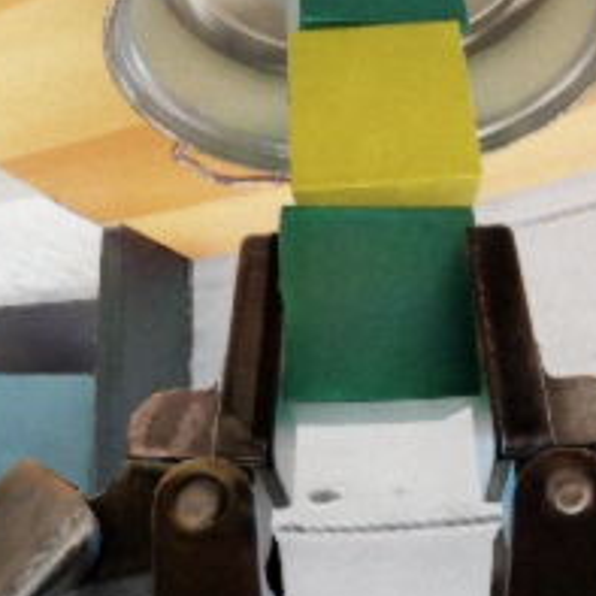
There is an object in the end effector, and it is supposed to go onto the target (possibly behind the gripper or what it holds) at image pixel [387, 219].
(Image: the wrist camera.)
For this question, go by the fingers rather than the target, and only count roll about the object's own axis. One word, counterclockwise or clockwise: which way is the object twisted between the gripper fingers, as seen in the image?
clockwise
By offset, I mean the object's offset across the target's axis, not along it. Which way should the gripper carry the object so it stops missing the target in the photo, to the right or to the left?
It should carry it to the right.
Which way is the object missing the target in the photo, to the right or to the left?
It's missing it to the left.
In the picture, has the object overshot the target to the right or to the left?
It has overshot to the left.
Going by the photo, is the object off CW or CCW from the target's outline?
It's off 10° CW.
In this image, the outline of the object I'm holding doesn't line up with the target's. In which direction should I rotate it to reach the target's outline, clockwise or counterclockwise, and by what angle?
Counterclockwise, 10°.
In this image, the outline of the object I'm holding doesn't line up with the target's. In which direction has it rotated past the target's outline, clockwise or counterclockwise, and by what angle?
Clockwise, 10°.
